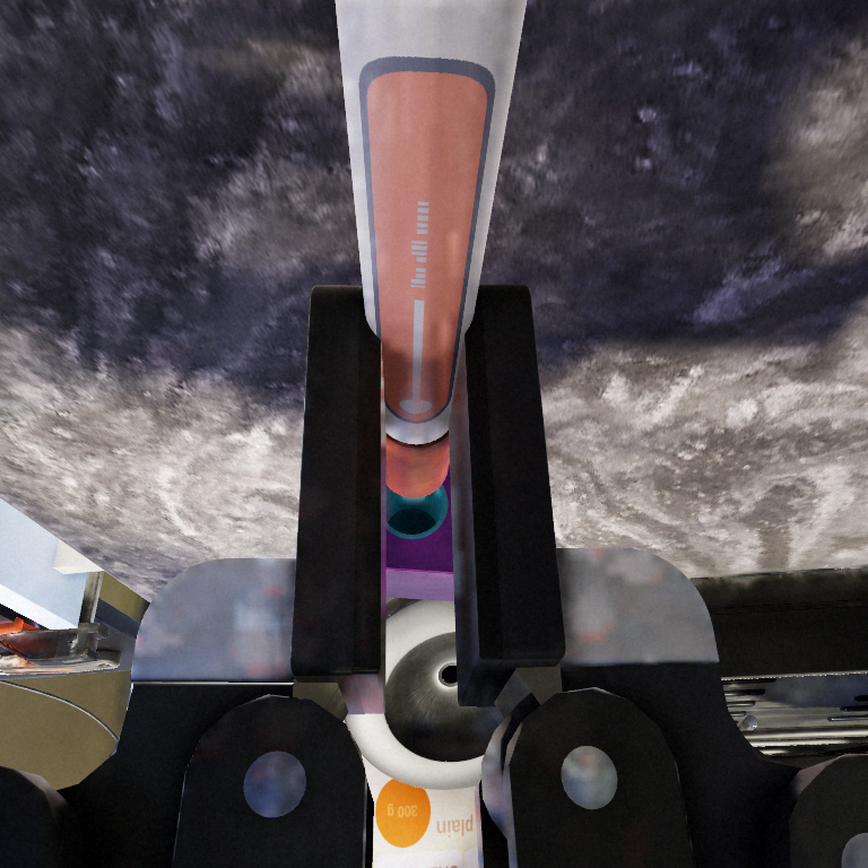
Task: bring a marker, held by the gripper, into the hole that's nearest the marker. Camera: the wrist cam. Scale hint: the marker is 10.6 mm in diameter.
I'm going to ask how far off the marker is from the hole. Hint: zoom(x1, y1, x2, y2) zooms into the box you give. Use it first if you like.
zoom(280, 310, 530, 560)
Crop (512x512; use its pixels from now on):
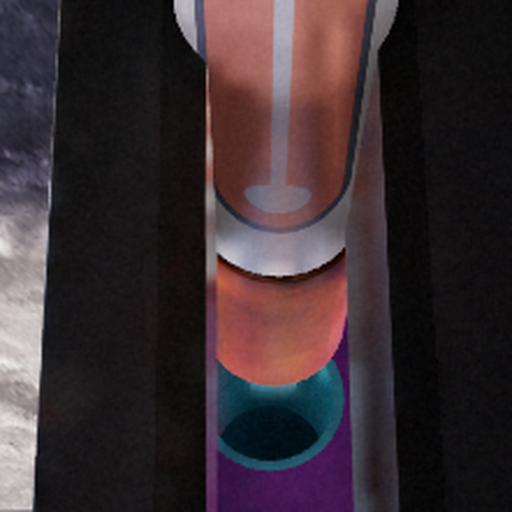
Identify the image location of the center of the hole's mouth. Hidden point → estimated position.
(270, 397)
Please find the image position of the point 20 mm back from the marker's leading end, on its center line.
(277, 219)
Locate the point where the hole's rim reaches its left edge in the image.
(205, 397)
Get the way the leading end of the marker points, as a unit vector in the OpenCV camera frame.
[-0.03, 0.34, 0.94]
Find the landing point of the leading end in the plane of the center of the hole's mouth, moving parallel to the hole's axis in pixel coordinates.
(272, 419)
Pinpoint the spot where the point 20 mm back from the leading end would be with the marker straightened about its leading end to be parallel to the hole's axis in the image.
(275, 223)
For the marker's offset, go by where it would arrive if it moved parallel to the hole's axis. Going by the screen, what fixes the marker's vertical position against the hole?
Bring it higher
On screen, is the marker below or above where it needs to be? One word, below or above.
below
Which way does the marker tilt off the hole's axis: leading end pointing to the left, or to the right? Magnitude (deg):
0°
